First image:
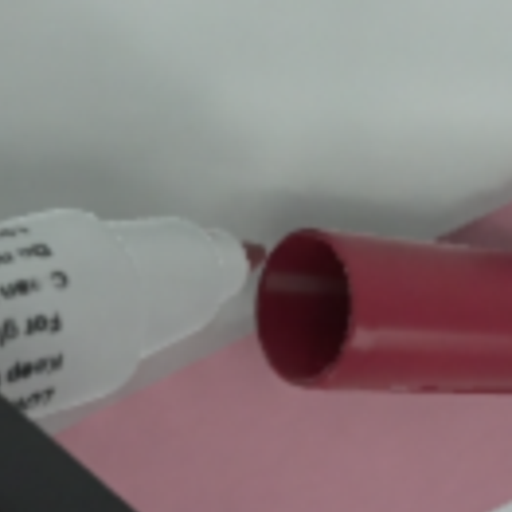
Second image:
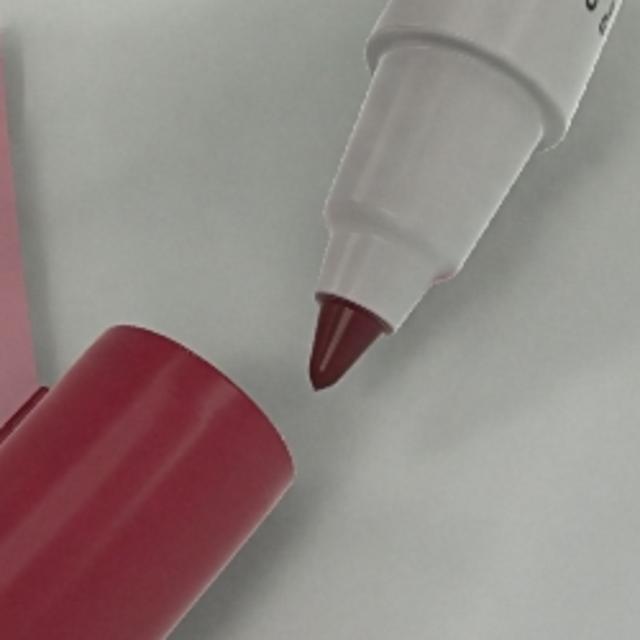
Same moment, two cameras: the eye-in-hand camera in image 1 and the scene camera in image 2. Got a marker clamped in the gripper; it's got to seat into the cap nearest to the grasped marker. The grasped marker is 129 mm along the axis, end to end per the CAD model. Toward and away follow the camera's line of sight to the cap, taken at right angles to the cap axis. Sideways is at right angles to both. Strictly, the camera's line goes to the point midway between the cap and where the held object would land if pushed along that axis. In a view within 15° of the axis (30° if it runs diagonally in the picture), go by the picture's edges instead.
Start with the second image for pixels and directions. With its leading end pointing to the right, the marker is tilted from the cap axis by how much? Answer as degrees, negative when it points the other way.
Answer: 11
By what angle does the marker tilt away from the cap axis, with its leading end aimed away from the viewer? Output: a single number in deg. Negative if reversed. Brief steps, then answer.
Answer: Leading end at [314, 391]
30 mm back along its center line: [487, 43]
If it were straight, that would be at [519, 121]
The difference has a component of 55.1 px toward the viewer
At about 8.33 px/mm, that's 55.1 / 8.33 = 6.6 mm
Its tail end leans asin(6.6 / 30) = 13° that way, so its leading end points away from the viewer
So: 13
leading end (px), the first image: [266, 251]
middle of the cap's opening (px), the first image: [302, 307]
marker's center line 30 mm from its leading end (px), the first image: [38, 313]
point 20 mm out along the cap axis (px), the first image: [136, 298]
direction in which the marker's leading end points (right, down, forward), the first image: [0.67, -0.10, 0.74]
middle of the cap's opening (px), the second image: [196, 408]
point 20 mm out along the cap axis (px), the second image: [358, 214]
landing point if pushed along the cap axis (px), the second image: [263, 457]
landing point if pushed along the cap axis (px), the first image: [315, 254]
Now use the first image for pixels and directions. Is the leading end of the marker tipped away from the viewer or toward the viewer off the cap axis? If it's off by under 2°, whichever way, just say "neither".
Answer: away
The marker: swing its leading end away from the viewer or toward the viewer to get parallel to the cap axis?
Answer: toward
